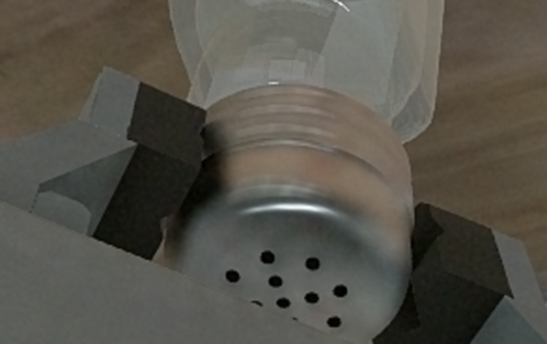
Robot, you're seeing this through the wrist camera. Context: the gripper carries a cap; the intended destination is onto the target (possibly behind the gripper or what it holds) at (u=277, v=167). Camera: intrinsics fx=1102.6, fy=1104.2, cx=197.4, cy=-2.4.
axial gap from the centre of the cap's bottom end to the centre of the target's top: 2.0 mm
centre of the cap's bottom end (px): [291, 179]
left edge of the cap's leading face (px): [174, 160]
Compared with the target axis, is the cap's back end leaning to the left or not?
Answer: no
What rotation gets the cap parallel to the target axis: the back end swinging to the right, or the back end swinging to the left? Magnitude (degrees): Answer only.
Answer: left, 5 degrees
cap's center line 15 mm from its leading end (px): [286, 258]
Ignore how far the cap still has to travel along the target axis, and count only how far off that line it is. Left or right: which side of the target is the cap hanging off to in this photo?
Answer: right
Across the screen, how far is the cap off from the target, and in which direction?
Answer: 2.2 mm to the right
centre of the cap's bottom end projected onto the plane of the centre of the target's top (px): [293, 170]
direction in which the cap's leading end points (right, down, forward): [0.11, -0.52, 0.85]
